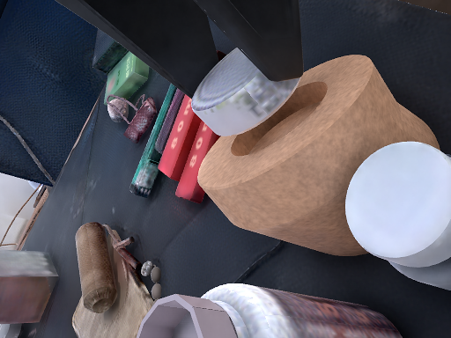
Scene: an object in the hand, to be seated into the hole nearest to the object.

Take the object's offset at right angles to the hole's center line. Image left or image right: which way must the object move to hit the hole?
Image right
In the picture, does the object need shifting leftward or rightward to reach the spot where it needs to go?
It needs shifting rightward.
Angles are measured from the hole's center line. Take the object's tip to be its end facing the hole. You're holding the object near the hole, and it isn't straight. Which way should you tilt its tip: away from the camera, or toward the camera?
toward
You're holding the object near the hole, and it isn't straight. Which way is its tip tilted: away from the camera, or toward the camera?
away
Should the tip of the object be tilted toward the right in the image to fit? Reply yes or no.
no
